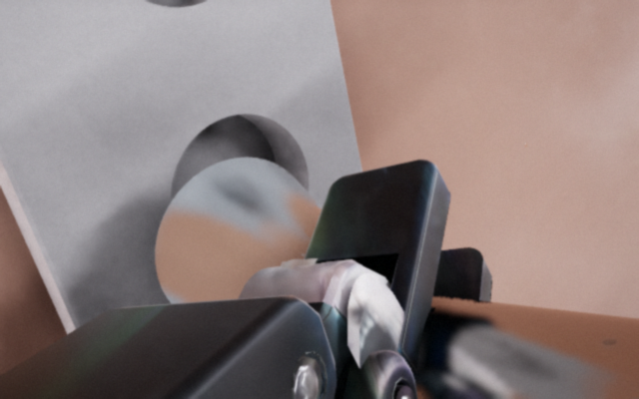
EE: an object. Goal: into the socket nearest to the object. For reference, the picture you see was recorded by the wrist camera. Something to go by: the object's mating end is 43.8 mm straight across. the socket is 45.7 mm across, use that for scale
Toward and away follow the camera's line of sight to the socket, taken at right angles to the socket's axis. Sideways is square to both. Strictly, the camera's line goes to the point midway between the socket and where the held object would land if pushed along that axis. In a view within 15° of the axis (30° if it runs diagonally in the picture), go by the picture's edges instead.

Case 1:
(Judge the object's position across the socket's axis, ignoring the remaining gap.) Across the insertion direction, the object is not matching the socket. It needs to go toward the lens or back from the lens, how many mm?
Back from the lens, 8.8 mm.
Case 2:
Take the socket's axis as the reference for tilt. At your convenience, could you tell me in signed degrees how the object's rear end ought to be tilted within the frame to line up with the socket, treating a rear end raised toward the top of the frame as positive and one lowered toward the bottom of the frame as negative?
+2.0°
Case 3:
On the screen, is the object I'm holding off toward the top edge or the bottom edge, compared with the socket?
bottom
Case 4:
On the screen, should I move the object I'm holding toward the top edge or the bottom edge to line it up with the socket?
top
